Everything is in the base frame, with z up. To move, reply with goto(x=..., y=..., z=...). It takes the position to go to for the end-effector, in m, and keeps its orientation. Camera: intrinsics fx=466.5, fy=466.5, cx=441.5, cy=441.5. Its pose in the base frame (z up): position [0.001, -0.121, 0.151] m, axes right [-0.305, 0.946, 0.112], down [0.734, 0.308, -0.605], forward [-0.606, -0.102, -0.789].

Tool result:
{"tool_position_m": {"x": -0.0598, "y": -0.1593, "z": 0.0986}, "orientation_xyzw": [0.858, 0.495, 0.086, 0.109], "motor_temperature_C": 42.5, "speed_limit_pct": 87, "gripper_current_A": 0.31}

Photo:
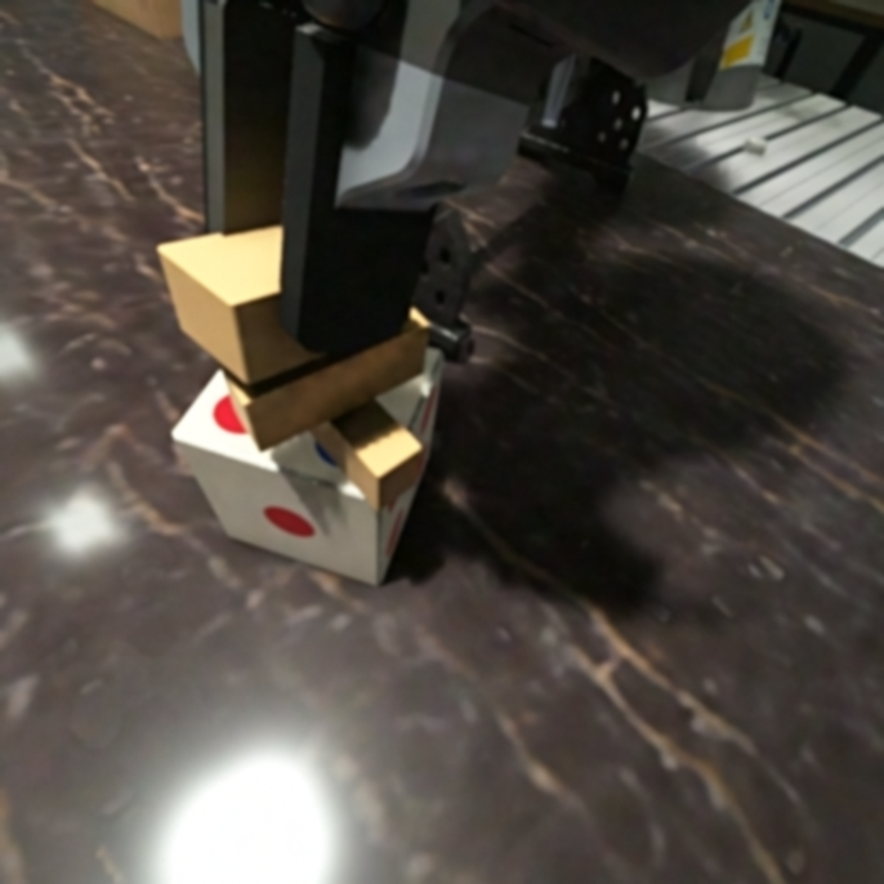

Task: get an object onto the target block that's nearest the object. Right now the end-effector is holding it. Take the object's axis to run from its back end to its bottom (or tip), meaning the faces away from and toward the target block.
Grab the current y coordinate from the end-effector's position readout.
-0.1593 m

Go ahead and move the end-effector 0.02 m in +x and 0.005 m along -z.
goto(x=-0.0398, y=-0.1593, z=0.0936)

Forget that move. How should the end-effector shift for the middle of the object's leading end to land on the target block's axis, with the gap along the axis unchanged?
goto(x=-0.0638, y=-0.1566, z=0.0986)
